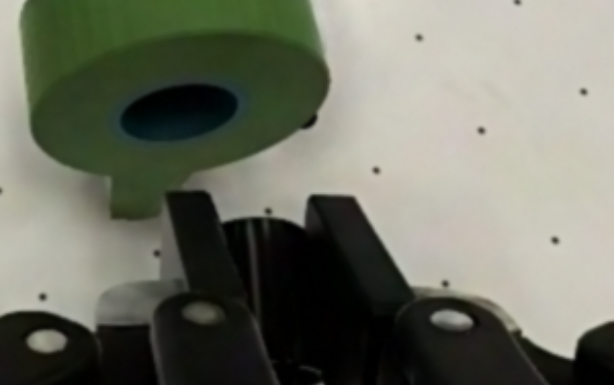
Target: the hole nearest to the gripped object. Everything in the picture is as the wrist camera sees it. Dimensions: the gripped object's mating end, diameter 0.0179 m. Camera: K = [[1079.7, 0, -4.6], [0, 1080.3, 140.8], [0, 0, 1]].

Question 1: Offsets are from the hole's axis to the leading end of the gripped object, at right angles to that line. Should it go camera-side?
No.
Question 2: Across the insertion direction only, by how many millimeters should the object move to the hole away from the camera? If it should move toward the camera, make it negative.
+2.2 mm
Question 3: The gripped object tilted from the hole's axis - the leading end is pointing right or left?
Right
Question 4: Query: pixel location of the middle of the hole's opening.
(178, 114)
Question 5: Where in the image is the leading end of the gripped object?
(254, 235)
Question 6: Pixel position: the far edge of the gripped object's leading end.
(256, 253)
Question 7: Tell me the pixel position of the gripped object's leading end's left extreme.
(202, 238)
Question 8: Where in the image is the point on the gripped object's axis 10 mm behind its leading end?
(258, 296)
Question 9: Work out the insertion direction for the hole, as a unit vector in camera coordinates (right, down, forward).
[-0.08, -0.89, 0.46]
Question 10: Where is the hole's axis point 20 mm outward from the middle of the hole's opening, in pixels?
(198, 221)
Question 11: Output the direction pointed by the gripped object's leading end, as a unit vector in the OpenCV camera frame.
[0.04, -0.89, 0.45]
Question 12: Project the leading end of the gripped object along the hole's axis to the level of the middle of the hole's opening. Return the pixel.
(225, 98)
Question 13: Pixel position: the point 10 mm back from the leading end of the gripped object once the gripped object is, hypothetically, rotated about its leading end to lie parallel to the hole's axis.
(266, 295)
